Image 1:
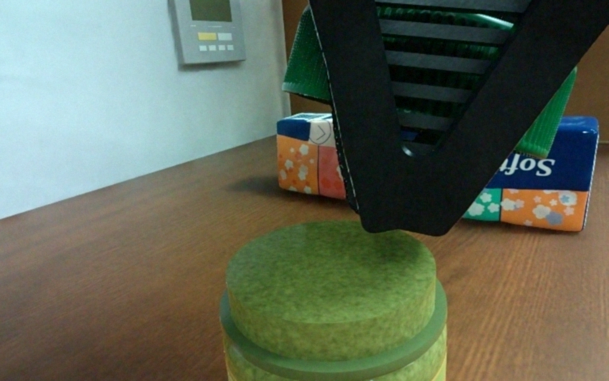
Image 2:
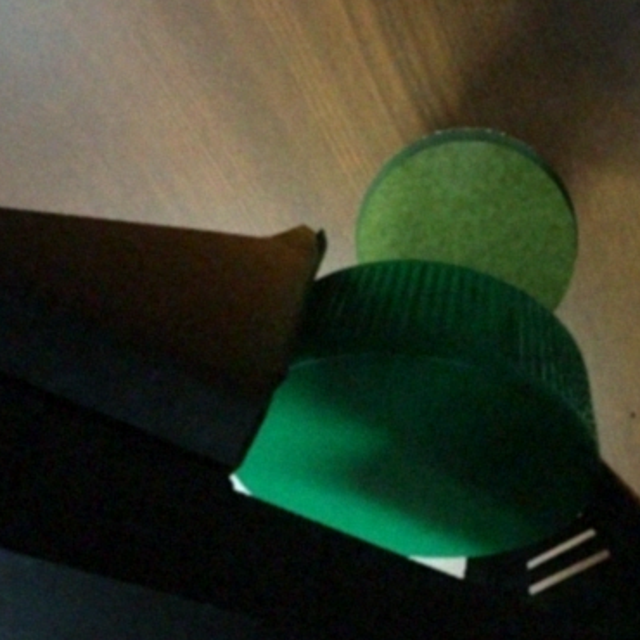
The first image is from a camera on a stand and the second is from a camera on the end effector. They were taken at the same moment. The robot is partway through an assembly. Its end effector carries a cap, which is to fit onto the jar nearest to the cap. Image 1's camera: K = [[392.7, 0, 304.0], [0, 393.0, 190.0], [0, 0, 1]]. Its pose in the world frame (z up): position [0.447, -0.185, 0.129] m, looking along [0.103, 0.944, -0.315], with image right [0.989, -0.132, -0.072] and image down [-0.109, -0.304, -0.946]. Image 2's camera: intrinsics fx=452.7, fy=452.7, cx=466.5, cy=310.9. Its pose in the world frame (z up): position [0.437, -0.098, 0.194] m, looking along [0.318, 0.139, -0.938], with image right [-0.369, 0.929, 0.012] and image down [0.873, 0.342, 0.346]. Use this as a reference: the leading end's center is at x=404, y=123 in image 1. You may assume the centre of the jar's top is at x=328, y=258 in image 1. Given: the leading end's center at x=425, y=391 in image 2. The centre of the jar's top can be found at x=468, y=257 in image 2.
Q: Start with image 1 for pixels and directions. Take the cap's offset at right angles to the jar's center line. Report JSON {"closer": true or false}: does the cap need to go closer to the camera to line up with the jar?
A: {"closer": true}
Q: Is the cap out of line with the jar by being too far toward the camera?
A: No
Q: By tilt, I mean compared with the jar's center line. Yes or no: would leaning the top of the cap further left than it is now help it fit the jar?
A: yes
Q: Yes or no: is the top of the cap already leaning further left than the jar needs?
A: no
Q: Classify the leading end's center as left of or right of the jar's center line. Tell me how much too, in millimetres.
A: 21.5 mm right
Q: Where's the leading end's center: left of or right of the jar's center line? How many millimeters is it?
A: 21.5 mm right
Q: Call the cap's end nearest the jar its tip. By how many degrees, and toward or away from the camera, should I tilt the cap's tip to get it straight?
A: 9 degrees, away from the camera.
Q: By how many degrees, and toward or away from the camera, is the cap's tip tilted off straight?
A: 9 degrees, toward the camera.
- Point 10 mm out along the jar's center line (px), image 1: x=326, y=226
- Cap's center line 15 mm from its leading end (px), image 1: x=422, y=65
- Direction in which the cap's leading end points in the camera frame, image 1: [-0.25, 0.95, 0.20]
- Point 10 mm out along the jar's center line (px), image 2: x=469, y=266
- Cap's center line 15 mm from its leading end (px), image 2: x=414, y=455
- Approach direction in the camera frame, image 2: [-0.01, -0.35, 0.94]
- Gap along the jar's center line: 36.9 mm
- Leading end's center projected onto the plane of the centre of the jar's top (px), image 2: x=434, y=325
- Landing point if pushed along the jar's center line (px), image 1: x=403, y=251
